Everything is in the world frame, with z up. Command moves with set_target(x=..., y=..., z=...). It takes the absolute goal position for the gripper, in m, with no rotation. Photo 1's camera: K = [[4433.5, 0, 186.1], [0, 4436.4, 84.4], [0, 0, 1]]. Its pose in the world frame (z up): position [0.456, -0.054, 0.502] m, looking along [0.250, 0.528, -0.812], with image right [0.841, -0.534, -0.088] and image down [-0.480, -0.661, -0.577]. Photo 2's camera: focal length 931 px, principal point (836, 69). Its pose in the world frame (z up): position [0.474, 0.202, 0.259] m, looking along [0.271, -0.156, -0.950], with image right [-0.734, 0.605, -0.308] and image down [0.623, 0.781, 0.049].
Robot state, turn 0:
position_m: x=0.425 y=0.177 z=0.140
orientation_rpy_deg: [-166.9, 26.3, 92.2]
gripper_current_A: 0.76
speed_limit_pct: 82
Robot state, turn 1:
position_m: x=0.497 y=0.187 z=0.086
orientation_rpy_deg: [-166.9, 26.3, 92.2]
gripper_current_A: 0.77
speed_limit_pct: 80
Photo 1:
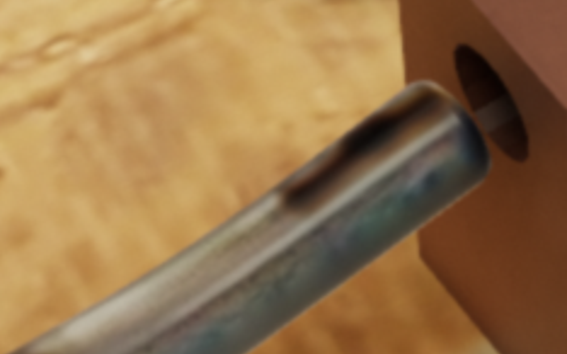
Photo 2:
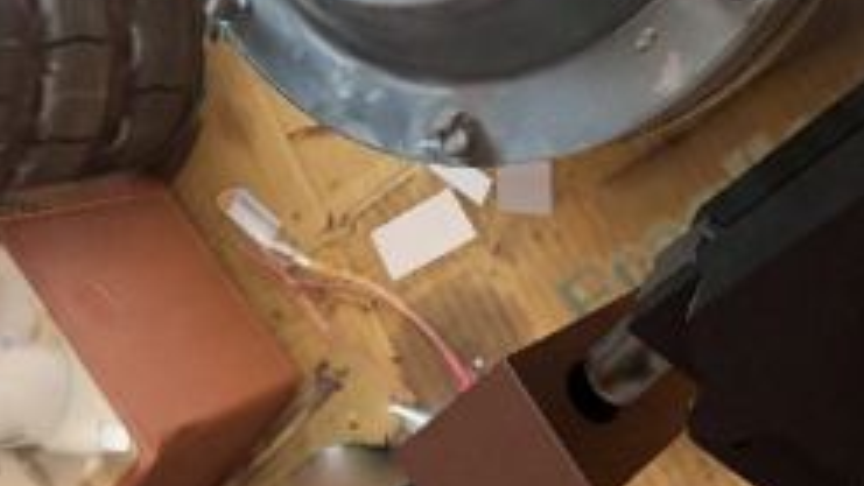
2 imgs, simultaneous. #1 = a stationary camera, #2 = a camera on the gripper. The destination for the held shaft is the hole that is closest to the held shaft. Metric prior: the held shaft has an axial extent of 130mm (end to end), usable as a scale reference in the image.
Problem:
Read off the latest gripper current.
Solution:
0.77 A
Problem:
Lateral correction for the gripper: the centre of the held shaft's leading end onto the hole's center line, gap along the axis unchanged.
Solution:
set_target(x=0.497, y=0.187, z=0.086)
